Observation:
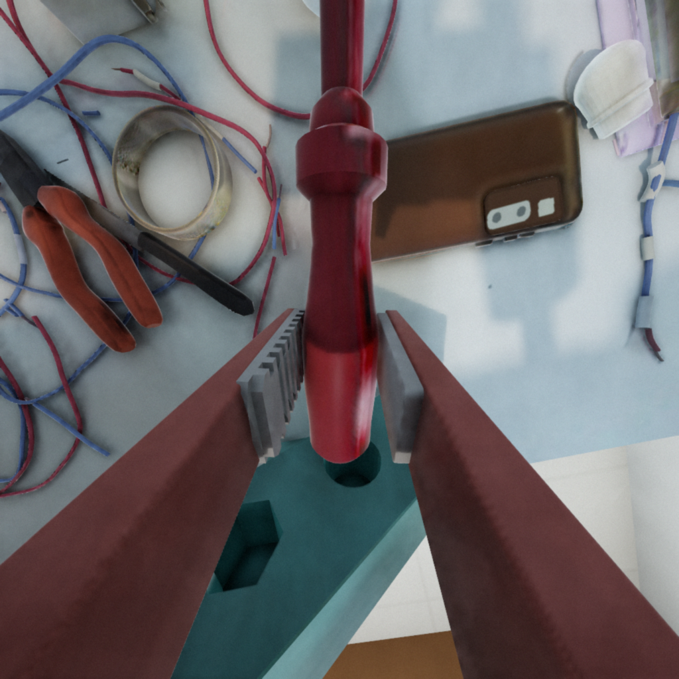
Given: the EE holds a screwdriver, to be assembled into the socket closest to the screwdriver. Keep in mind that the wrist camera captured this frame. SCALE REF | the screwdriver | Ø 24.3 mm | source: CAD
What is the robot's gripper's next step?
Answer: Tilt the screwdriver's back end 4° to the near side, pivoting on its leading end. Move the screwdriver 4.9 mm right and 5.4 mm to the far side. Then guide it straight in.
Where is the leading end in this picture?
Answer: (339, 444)
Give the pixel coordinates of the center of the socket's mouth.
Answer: (352, 457)
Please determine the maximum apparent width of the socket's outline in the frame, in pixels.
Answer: 58
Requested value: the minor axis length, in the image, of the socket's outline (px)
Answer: 53
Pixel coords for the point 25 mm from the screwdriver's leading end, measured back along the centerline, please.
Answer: (340, 389)
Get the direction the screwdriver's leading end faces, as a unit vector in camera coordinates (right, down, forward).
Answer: [0.00, 0.94, 0.33]
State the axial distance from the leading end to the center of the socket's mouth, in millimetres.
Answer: 14.1
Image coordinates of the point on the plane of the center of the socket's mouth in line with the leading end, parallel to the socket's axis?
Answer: (340, 469)
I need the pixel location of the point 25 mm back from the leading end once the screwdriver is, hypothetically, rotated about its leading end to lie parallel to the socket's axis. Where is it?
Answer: (338, 391)
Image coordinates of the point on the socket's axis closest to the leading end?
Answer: (352, 433)
